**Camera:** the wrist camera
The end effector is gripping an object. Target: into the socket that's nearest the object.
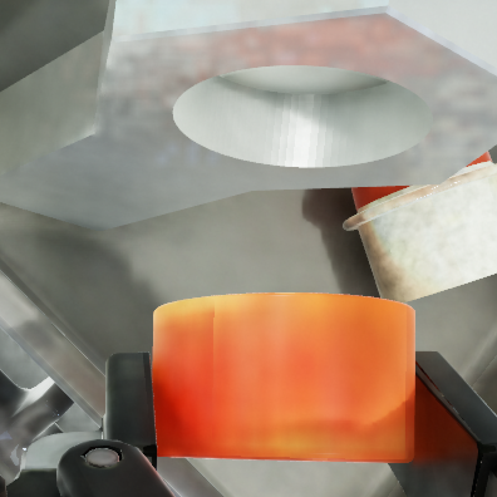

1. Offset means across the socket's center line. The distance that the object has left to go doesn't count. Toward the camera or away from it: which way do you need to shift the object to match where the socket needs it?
Away

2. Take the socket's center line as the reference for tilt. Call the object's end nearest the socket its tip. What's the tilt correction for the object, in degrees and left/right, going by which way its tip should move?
5° right

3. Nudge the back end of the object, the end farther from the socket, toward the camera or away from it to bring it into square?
Toward the camera
